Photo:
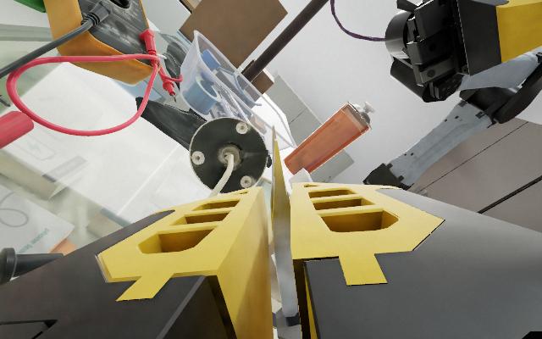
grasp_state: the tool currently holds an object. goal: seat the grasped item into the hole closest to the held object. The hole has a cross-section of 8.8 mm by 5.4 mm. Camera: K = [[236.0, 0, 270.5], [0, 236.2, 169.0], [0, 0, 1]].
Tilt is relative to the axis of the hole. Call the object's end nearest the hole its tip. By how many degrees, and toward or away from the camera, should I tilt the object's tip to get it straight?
8 degrees, toward the camera.
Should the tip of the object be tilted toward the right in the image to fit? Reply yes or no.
yes
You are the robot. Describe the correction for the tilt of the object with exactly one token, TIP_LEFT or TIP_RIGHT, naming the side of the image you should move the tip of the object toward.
TIP_RIGHT
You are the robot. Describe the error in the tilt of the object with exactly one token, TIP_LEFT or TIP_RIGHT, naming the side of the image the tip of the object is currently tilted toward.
TIP_LEFT
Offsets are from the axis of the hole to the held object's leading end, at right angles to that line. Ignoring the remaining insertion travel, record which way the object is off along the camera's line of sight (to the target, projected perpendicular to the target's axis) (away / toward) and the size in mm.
Away, 2 mm
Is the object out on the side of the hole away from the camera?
Yes
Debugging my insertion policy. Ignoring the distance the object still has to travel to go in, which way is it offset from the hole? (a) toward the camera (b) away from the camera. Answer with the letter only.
b
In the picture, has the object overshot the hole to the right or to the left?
It has overshot to the left.
